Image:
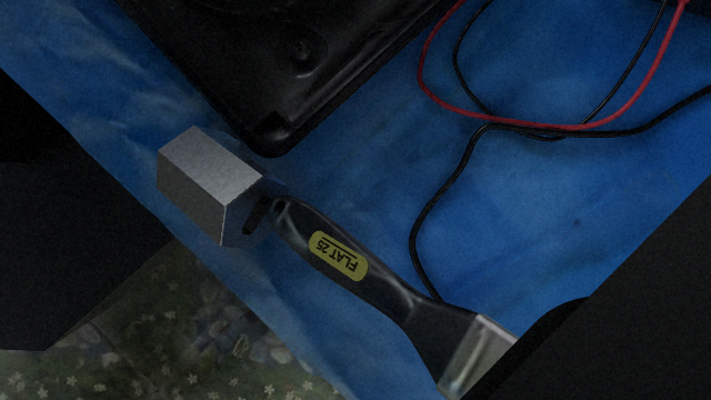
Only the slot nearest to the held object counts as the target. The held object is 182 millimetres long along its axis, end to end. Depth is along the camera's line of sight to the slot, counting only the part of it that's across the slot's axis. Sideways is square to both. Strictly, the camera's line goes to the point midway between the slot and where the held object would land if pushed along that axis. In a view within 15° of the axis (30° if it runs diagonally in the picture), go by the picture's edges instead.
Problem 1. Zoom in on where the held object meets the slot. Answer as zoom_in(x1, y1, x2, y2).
zoom_in(160, 80, 380, 300)
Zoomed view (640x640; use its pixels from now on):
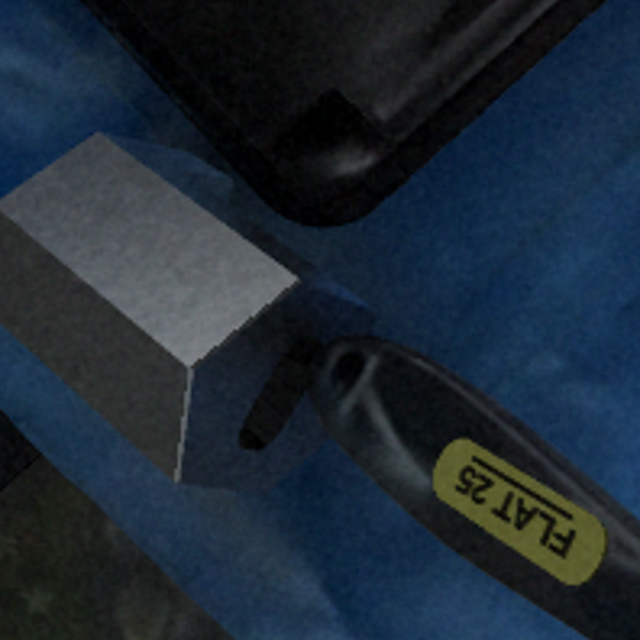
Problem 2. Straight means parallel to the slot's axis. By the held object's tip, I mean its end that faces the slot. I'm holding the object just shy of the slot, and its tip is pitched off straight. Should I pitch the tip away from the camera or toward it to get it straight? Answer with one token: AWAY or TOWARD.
TOWARD
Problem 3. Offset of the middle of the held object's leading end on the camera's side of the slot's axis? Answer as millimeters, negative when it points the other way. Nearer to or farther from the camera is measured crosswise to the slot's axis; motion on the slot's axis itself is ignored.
-1
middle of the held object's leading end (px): [321, 359]
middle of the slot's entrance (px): [281, 394]
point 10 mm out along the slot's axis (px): [321, 426]
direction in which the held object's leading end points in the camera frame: [-0.64, -0.38, 0.67]
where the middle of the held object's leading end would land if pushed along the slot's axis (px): [317, 355]
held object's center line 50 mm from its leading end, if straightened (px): [543, 529]
